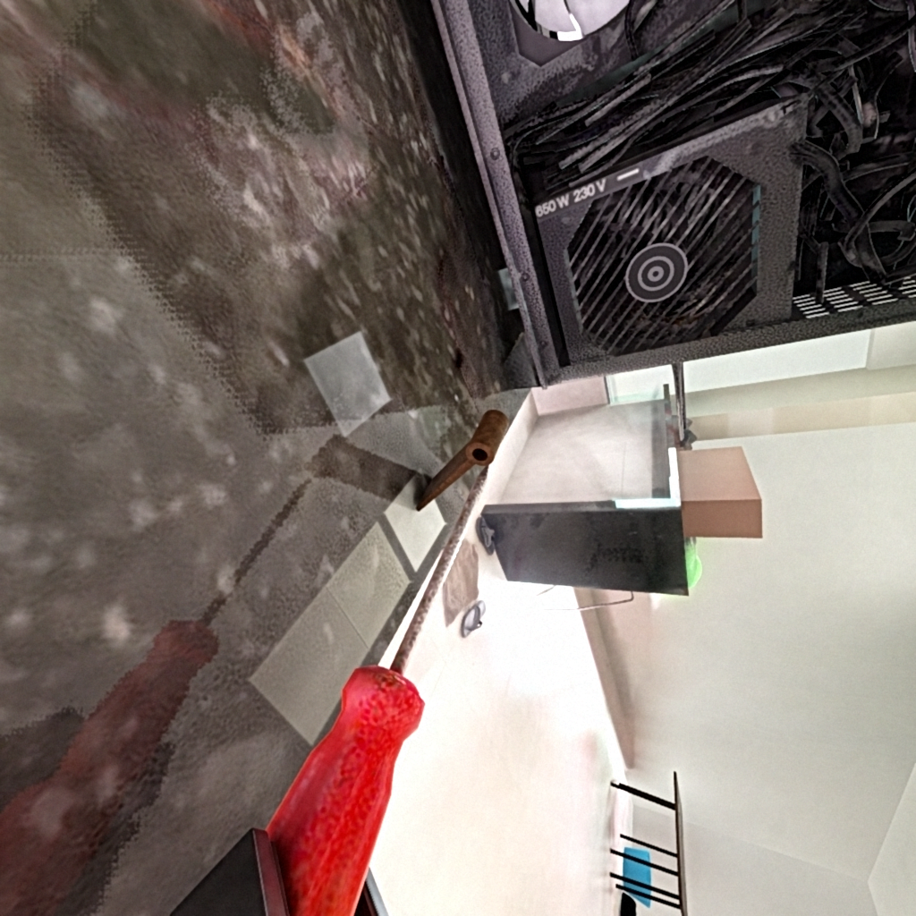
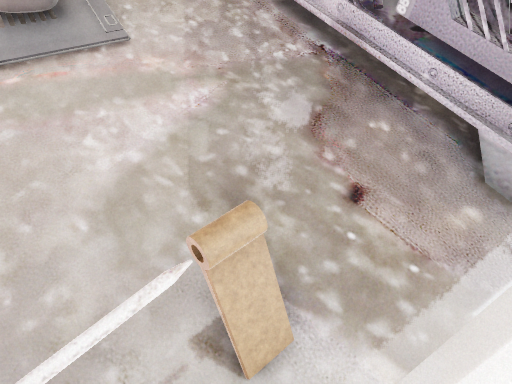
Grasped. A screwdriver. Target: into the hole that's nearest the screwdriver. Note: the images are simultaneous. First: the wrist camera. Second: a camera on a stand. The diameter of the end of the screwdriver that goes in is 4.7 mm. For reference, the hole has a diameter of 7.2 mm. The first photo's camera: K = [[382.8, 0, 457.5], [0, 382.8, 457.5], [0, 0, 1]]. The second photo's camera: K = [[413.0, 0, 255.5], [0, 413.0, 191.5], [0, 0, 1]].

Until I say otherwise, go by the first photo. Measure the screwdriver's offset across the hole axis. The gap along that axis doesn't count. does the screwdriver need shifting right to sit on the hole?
no

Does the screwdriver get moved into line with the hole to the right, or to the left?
left

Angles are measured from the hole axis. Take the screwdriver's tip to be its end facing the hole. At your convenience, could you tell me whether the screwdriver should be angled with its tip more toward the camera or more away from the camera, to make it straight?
Away
